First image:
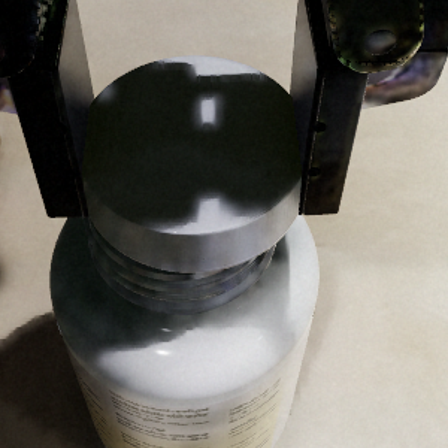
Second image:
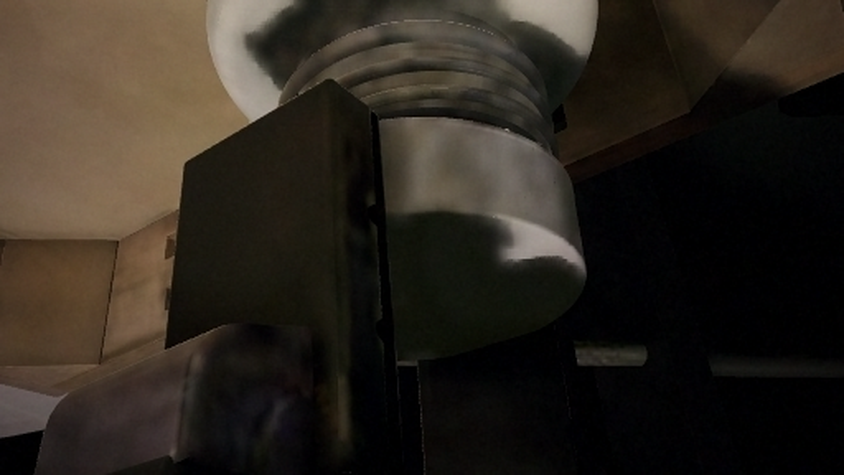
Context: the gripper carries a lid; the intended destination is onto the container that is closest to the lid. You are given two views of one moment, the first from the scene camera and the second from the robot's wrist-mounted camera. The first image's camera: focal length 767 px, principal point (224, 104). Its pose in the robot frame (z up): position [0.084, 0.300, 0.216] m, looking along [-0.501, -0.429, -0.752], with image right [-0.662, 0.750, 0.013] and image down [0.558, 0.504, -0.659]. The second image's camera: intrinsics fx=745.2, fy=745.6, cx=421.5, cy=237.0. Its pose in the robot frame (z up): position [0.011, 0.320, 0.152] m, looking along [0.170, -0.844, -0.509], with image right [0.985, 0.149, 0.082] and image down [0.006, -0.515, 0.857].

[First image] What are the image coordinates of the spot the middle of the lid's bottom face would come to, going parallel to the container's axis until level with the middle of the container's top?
(194, 190)
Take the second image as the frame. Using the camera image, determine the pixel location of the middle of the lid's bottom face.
(410, 218)
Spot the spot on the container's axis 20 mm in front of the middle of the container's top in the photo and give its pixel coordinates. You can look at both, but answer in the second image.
(434, 338)
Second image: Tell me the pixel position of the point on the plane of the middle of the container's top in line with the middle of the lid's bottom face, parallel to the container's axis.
(407, 187)
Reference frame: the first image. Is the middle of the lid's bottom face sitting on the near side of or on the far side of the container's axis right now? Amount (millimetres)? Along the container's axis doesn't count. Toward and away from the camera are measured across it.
Far side, 0.3 mm
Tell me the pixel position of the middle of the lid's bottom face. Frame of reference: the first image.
(194, 175)
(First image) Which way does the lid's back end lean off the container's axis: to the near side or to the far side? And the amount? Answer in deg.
Far side, 1°
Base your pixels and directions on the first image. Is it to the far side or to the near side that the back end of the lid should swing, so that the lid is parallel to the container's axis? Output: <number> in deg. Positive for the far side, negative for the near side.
-1
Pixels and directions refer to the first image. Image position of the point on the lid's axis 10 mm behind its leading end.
(193, 139)
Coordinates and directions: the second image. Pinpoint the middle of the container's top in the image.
(420, 194)
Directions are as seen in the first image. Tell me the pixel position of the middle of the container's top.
(182, 192)
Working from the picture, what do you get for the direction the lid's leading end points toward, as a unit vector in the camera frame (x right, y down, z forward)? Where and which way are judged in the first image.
[-0.01, 0.67, 0.74]
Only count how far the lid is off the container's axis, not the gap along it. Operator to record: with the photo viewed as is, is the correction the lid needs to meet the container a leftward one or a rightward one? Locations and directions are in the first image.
Leftward
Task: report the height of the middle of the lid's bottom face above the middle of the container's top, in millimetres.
4.6 mm
